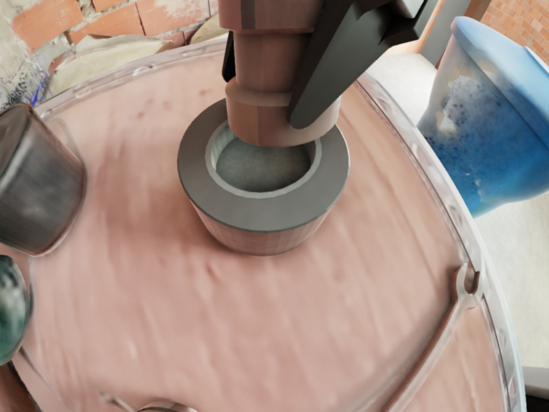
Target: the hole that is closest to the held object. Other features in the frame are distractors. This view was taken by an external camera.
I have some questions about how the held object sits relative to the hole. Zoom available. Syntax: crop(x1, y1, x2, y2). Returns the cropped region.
crop(110, 0, 410, 300)
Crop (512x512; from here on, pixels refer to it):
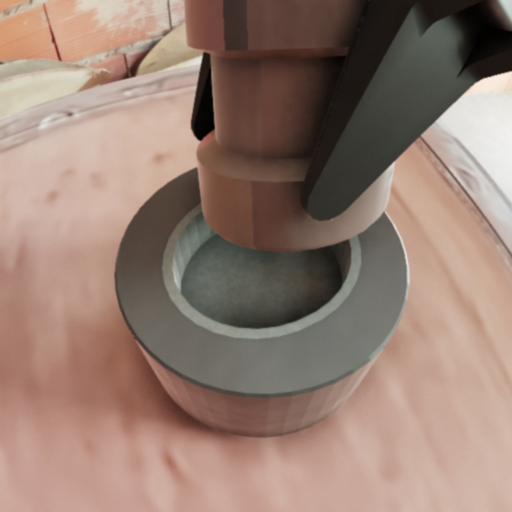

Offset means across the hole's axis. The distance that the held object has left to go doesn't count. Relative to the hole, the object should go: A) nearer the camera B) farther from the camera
A

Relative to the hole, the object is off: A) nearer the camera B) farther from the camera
B

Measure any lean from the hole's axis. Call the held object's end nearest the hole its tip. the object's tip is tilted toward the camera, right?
yes

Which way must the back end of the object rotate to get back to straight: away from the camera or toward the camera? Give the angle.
Toward the camera, 15°

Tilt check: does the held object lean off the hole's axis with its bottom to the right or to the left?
right
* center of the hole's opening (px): (262, 250)
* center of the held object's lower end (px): (296, 199)
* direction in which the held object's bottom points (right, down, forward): [0.06, 0.63, 0.78]
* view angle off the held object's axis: 59 degrees
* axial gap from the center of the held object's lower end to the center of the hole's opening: 10.8 mm
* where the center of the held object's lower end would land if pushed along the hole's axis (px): (291, 235)
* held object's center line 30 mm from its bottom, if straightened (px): (314, 55)
